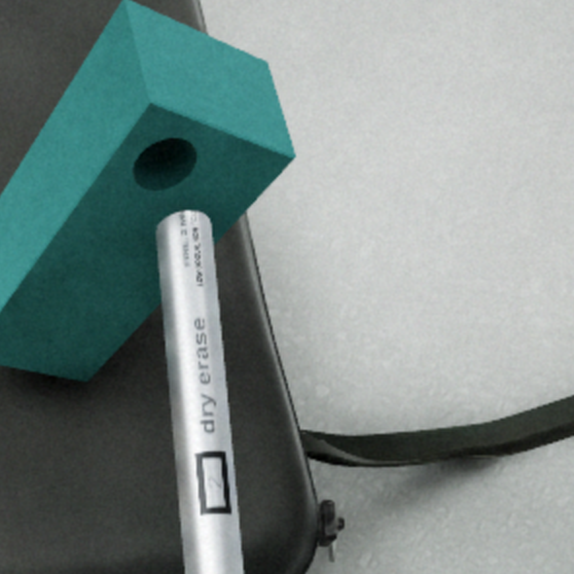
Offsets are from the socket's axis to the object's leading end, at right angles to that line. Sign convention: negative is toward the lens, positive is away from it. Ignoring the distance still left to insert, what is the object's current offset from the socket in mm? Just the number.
2.7
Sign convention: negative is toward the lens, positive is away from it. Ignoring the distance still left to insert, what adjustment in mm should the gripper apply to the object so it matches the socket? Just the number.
-2.7
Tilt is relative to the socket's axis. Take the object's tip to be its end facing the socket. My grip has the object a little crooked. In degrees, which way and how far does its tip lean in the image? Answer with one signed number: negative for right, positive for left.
-8°
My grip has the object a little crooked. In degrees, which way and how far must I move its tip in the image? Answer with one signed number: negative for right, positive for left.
8°
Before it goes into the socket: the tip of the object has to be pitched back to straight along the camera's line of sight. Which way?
Away from the lens
